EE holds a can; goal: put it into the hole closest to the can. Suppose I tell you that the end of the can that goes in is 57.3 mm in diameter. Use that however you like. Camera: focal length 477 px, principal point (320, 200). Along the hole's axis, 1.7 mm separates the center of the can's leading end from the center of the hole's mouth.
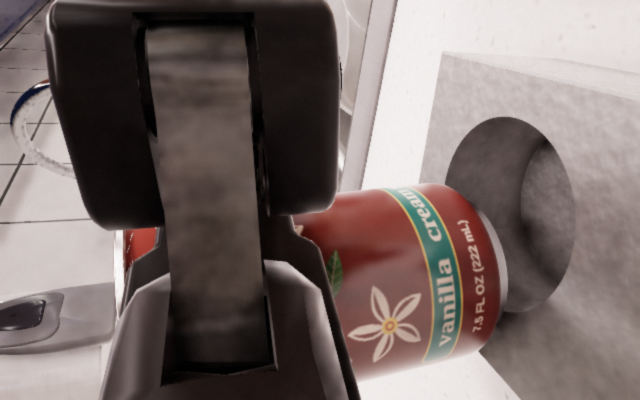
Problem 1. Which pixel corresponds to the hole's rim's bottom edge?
(508, 312)

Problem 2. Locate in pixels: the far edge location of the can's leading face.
(426, 264)

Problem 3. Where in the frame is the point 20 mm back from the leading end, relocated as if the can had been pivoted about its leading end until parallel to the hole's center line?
(409, 269)

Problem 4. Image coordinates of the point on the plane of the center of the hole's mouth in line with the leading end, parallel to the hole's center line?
(466, 263)

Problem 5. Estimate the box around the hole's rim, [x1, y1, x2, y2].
[443, 116, 574, 311]

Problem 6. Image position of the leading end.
(461, 264)

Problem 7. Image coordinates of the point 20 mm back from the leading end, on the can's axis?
(409, 273)

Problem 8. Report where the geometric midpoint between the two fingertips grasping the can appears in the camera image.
(234, 270)

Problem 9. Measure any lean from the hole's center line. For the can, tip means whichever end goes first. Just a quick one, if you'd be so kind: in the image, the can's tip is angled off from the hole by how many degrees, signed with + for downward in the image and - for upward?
-4°

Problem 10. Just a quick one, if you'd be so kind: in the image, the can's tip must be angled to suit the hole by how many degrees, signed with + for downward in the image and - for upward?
+4°

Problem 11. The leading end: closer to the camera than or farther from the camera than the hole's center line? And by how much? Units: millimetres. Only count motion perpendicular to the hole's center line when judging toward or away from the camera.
18.7 mm farther

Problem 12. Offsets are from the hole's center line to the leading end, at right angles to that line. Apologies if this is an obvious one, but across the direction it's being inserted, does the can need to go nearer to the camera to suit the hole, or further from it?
nearer

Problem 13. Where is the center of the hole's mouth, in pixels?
(496, 214)
